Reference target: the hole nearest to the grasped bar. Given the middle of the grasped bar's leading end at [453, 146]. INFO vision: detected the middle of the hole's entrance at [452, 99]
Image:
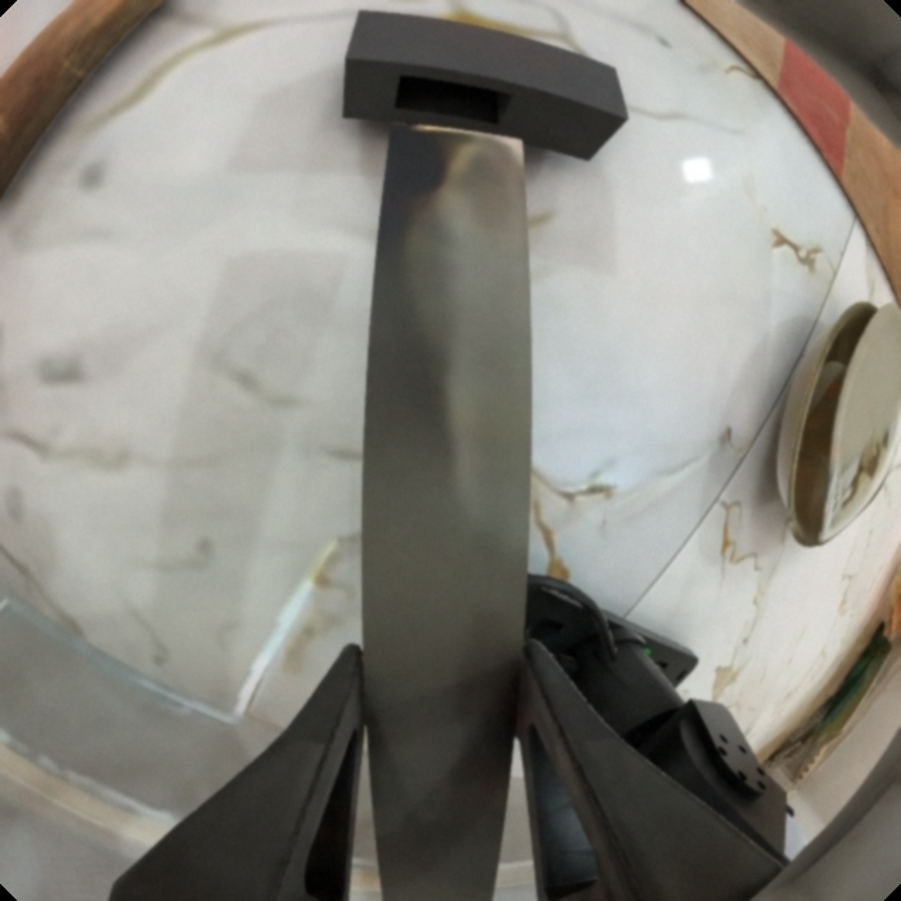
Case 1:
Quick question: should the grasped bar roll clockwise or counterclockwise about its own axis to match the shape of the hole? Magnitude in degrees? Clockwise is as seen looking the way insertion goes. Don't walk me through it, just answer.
clockwise, 4.0°

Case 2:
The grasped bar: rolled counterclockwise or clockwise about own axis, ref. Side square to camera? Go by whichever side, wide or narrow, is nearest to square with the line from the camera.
clockwise

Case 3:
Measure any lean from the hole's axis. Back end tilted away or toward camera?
toward

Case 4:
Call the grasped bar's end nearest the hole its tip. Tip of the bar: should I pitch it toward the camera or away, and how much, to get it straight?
Toward, 2.5°

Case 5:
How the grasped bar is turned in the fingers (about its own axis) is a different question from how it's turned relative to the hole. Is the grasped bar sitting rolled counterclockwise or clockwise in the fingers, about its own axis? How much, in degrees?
clockwise, 7.0°

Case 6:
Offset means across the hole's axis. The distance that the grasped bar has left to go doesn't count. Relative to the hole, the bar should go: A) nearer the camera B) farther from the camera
B

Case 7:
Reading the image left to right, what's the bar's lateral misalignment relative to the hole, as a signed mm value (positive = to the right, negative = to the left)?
+0.7 mm

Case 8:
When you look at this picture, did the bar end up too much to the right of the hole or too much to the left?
right
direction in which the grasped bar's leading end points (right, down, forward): [0.02, -1.00, 0.04]
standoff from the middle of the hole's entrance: 27.9 mm
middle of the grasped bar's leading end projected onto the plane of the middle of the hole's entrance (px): [455, 83]
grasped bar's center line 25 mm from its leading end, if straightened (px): [450, 220]
